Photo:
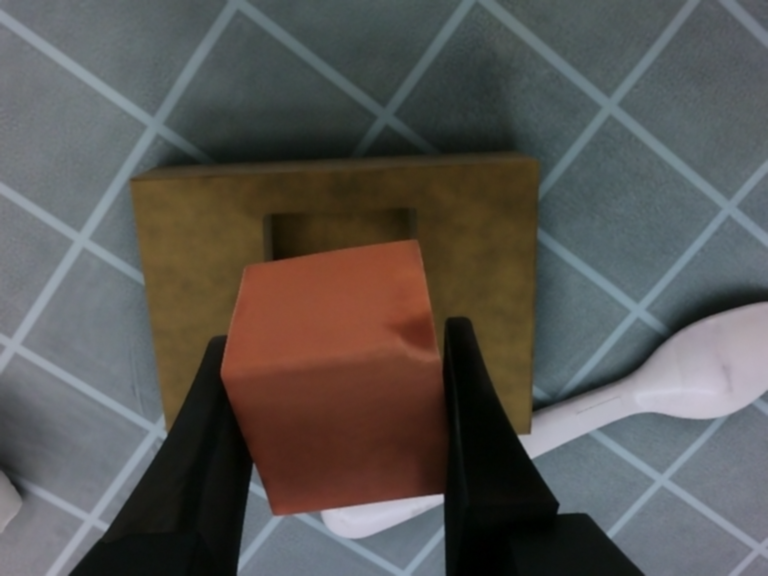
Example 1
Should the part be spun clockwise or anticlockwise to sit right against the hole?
clockwise
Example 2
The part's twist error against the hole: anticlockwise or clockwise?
The twist error is anticlockwise.
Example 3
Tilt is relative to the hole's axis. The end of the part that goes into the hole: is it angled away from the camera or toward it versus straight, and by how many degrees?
Toward the camera, 15°
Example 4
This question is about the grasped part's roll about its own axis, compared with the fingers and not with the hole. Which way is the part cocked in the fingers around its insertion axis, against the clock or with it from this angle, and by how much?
Against the clock, 7°
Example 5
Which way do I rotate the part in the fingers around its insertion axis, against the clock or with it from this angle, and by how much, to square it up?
With the clock, 7°
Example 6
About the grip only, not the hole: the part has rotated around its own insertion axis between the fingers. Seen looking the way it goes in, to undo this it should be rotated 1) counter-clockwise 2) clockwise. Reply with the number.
2
